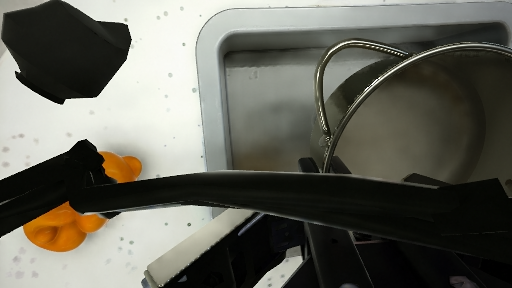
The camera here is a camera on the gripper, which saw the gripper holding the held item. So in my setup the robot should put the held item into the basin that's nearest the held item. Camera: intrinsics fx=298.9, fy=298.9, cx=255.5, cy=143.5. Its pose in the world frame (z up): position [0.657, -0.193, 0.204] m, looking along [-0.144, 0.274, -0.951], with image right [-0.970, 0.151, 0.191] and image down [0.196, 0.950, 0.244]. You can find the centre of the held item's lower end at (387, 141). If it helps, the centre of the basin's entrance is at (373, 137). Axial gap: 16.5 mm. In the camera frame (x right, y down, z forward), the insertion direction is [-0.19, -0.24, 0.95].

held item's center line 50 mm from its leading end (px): (432, 167)
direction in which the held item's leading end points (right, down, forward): [-0.07, -0.29, 0.95]
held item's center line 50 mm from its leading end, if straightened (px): (443, 162)

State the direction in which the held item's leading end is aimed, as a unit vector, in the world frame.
[-0.13, -0.03, -0.99]

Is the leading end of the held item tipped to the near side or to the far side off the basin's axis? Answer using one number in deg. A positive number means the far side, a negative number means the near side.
5.6

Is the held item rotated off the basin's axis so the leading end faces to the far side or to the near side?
far side

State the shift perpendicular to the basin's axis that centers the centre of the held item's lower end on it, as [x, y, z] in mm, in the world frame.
[1.2, 0.9, 0.0]

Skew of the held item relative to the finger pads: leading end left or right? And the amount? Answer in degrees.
left, 4.0 degrees
